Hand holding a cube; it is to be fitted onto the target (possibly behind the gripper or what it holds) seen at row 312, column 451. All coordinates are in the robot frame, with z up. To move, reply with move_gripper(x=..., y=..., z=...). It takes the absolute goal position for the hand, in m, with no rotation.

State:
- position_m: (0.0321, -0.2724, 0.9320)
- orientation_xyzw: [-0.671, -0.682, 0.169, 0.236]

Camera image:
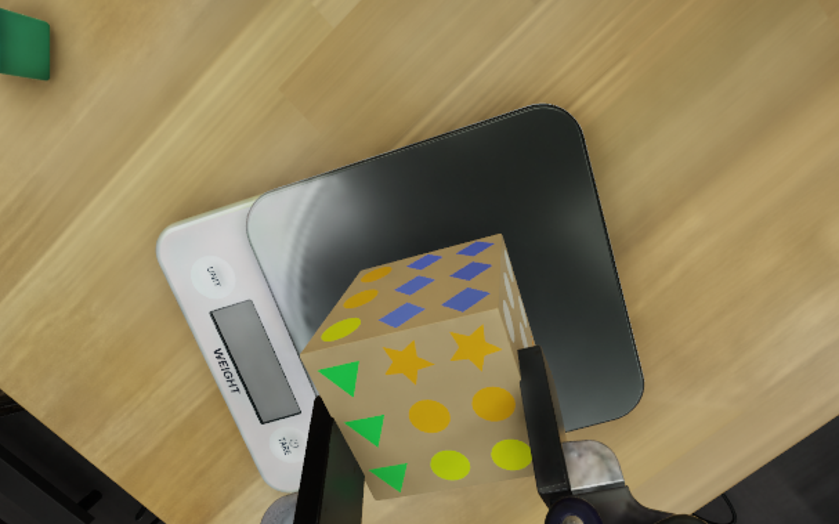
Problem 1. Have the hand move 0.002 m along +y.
move_gripper(x=0.0321, y=-0.2704, z=0.9320)
